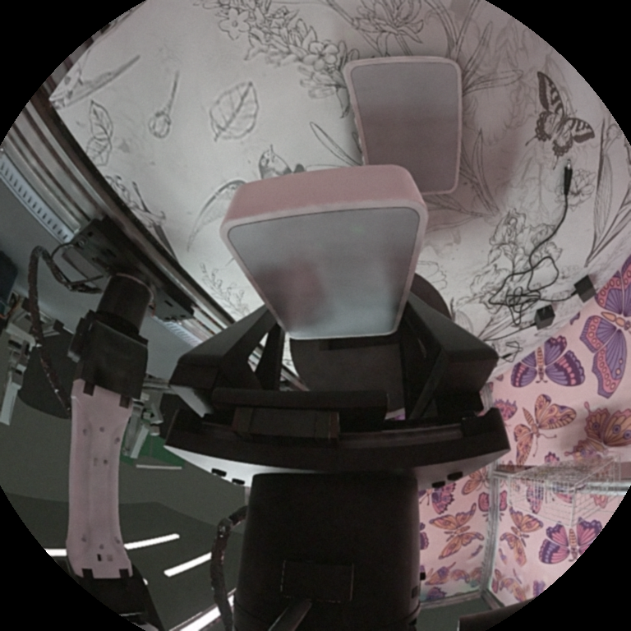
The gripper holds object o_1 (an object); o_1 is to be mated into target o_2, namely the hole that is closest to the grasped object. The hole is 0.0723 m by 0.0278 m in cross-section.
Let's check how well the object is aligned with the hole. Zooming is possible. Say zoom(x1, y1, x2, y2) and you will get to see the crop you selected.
zoom(200, 90, 510, 400)
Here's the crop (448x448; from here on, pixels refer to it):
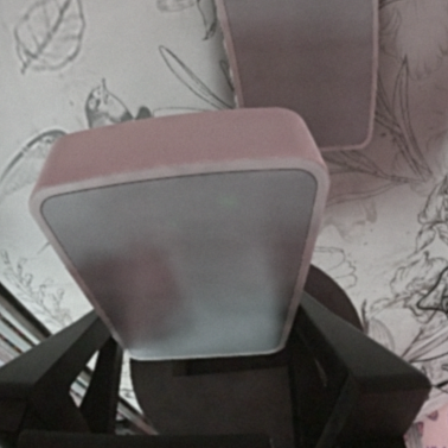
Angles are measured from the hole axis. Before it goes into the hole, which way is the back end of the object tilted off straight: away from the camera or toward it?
The back end is tilted 4° toward the camera.
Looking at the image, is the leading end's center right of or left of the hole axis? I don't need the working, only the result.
Left
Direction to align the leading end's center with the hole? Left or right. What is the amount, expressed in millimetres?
Right, 16.8 mm
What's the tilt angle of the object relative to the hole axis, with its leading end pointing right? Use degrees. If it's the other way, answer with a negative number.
-5
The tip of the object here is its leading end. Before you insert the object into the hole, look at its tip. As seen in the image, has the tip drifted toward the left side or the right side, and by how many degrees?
The left side, 5 degrees
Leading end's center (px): (205, 334)
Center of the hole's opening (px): (245, 343)
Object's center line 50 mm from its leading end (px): (193, 268)
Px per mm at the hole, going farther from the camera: 1.9
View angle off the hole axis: 26°
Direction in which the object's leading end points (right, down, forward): [0.17, 0.44, 0.88]
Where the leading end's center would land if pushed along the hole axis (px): (211, 351)
